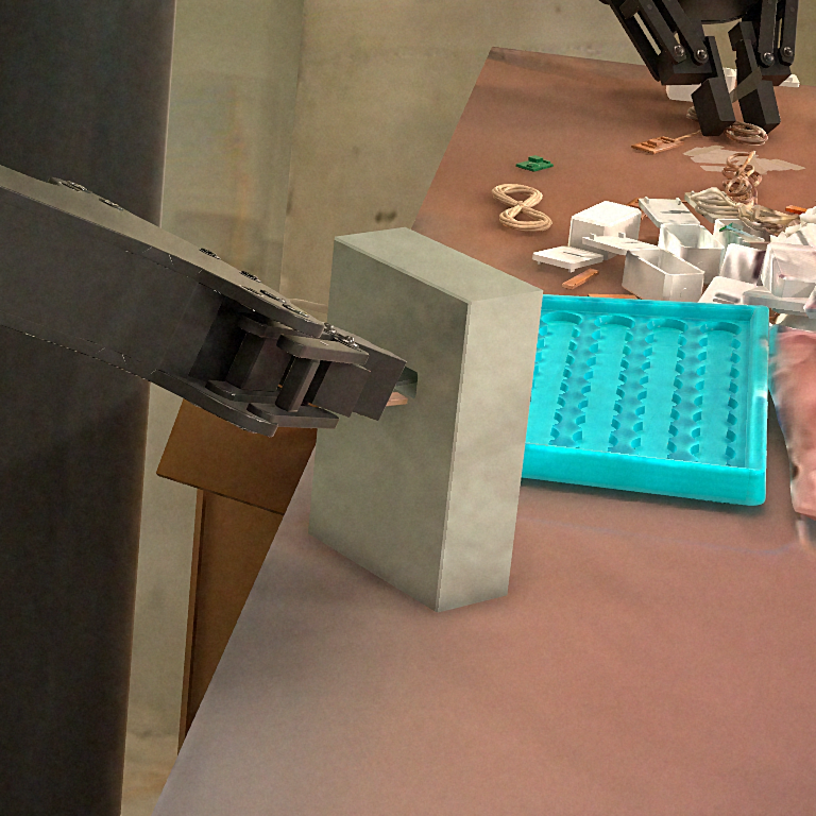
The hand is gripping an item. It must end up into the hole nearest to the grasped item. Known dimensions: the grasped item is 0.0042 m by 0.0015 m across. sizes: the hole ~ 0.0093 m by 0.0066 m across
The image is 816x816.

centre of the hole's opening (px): [404, 379]
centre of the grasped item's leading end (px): [402, 398]
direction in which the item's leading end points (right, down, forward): [0.77, -0.09, 0.63]
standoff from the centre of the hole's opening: 1.4 mm
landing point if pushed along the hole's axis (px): [407, 397]
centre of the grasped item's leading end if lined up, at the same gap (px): [399, 380]
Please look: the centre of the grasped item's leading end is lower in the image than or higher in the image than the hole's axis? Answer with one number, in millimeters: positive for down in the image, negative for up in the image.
4.1
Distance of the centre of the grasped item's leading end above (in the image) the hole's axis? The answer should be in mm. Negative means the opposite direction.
-4.1
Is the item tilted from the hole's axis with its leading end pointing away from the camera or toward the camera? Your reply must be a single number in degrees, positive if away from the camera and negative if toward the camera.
2
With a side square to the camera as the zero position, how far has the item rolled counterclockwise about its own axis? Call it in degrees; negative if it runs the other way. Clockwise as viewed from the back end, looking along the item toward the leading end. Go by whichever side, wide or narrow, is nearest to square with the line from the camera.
-25
